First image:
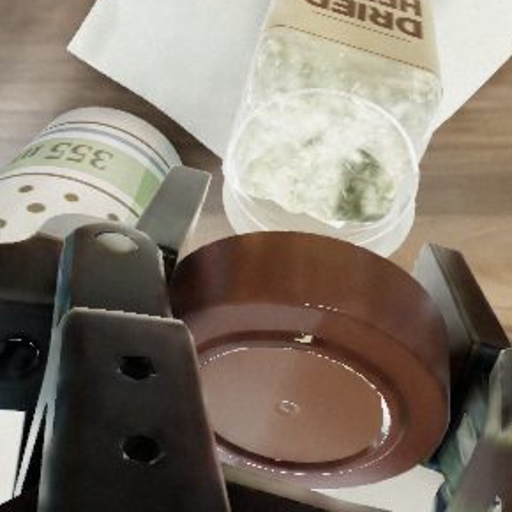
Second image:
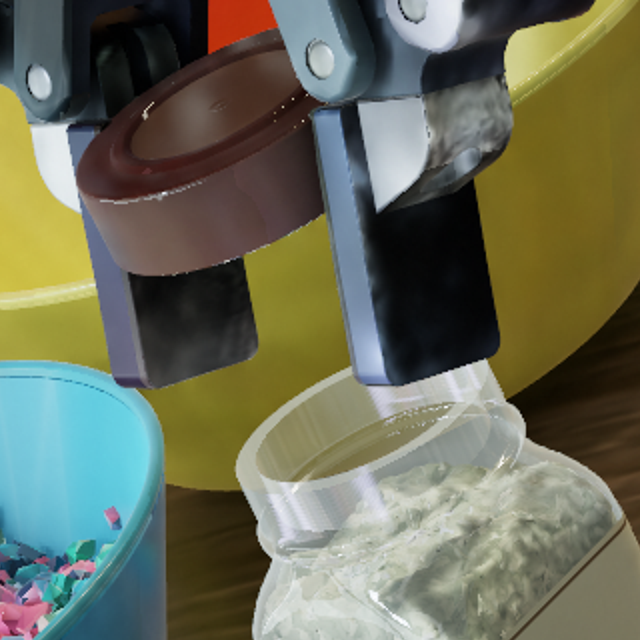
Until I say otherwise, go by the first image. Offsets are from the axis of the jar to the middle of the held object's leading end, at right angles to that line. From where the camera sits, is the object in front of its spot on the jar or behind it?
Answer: in front
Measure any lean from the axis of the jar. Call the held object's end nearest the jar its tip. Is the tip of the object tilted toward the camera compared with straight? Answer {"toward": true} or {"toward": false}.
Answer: {"toward": true}
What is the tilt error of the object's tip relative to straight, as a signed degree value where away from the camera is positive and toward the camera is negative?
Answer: -2°
